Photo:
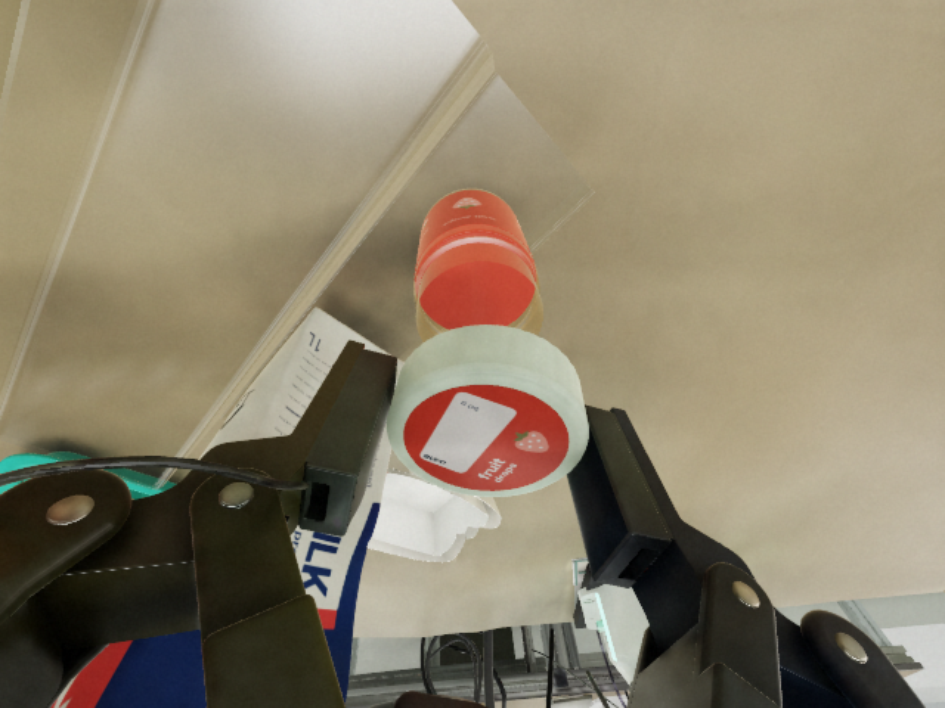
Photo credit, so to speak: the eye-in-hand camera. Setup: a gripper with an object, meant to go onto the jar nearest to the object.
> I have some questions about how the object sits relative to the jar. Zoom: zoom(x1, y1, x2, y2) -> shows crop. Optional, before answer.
zoom(300, 180, 620, 500)
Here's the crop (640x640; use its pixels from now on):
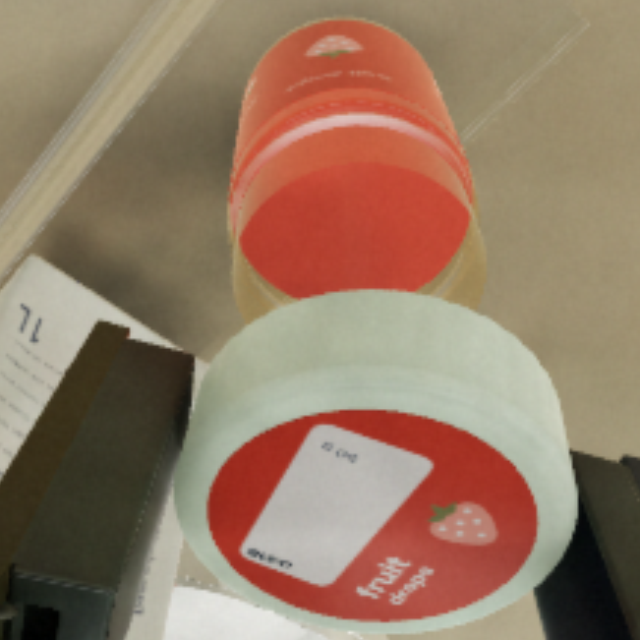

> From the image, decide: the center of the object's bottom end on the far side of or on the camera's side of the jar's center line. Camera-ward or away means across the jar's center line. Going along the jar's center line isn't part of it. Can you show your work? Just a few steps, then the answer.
Leading end at (375, 436), jar at (360, 282)
Gap along the axis ≈ 35.9 mm
Pushed straight on, it lands at (359, 301)
Its miss has a component of 19.3 px away from the camera
Scale that way ≈ 4.41 px/mm
Offset = 19.3 / 4.41 = 4.4 mm
Final answer: Far side

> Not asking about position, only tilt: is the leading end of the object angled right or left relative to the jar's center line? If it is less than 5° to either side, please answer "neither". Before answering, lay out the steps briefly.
Leading end at (375, 436)
10 mm back along its center line: (373, 486)
If it were straight, that would be at (381, 485)
The difference has a component of 8.3 px left
At about 7.0 px/mm, that's 8.3 / 7.0 = 1.2 mm
Its tail end leans asin(1.2 / 10) = 7° that way, so its leading end points right
Final answer: Right

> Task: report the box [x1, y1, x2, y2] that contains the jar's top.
[232, 164, 487, 379]

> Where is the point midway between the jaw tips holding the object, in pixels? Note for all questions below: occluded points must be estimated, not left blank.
(366, 417)

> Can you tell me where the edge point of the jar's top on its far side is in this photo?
(372, 378)

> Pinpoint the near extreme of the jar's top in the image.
(345, 163)

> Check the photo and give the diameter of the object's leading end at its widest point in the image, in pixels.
365

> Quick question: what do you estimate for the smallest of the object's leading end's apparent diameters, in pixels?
260

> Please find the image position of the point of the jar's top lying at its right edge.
(488, 265)

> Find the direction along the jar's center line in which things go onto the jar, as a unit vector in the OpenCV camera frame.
[-0.06, -0.62, 0.78]
